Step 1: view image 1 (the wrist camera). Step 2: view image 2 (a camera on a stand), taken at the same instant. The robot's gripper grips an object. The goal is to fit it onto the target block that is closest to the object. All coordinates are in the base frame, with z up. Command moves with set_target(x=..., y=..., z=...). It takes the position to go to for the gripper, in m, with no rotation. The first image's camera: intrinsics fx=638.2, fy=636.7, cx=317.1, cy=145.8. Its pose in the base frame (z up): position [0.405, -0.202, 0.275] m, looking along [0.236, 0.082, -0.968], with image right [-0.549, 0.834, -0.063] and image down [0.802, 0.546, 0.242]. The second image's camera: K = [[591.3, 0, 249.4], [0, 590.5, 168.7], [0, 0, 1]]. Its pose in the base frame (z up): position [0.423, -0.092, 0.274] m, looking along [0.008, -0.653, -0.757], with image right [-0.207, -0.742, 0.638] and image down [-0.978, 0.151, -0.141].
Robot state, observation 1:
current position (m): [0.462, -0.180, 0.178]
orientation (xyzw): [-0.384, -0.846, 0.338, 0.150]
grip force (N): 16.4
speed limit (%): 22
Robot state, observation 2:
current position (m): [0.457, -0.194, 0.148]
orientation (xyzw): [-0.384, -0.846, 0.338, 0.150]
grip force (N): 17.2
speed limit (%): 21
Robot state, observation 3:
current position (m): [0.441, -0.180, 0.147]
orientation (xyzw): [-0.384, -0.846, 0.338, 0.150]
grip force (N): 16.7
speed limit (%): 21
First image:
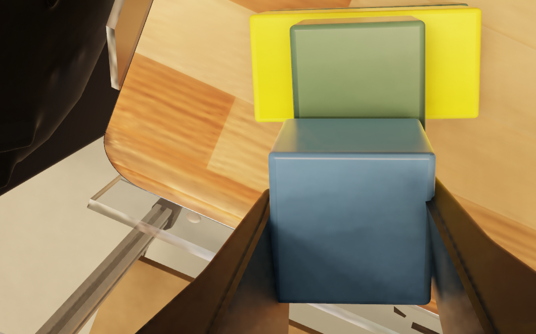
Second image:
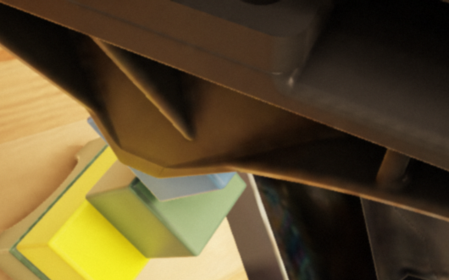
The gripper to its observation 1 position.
set_target(x=0.462, y=-0.180, z=0.178)
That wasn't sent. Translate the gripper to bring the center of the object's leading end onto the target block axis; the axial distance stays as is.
set_target(x=0.424, y=-0.190, z=0.147)
